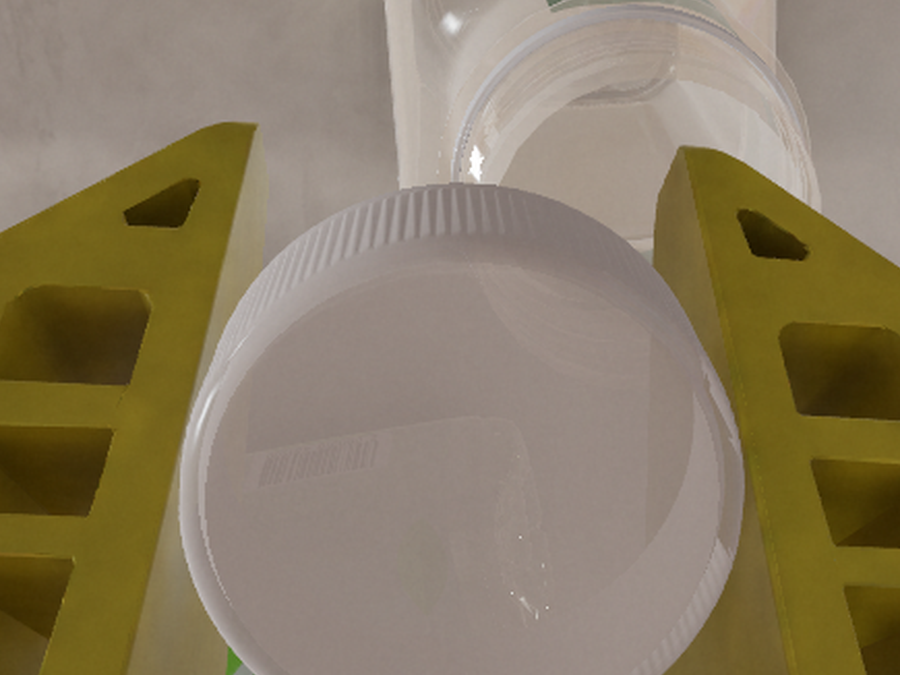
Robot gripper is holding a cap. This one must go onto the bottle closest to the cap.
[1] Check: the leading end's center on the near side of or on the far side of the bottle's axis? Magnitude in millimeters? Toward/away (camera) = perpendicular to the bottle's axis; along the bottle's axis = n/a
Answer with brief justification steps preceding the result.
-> Leading end at [459, 429], bottle at [648, 234]
Gap along the axis ≈ 32.7 mm
Pushed straight on, it lands at [455, 276]
Its miss has a component of 0.5 px to the far side
Scale that way ≈ 9.1 px/mm
Offset = 0.5 / 9.1 = 0.1 mm
Answer: far side, 0.1 mm
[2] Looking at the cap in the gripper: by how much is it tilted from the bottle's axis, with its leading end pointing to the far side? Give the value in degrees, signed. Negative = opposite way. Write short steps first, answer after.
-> If it were straight, the cap would be seen about 28° from end-on
It's seen about 23° from end-on
Its tail end leans 28 - 23 = 5° to the near side, so its leading end points to the far side
Answer: 5
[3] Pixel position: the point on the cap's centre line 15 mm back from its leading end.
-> [464, 512]
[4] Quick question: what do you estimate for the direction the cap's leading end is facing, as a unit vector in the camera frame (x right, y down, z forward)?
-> [-0.05, -0.28, 0.96]
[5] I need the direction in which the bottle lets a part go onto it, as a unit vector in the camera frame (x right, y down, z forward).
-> [-0.04, -0.38, 0.93]
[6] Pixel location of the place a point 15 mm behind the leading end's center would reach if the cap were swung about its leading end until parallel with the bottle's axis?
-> [462, 531]
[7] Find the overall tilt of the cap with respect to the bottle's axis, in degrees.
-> 6°
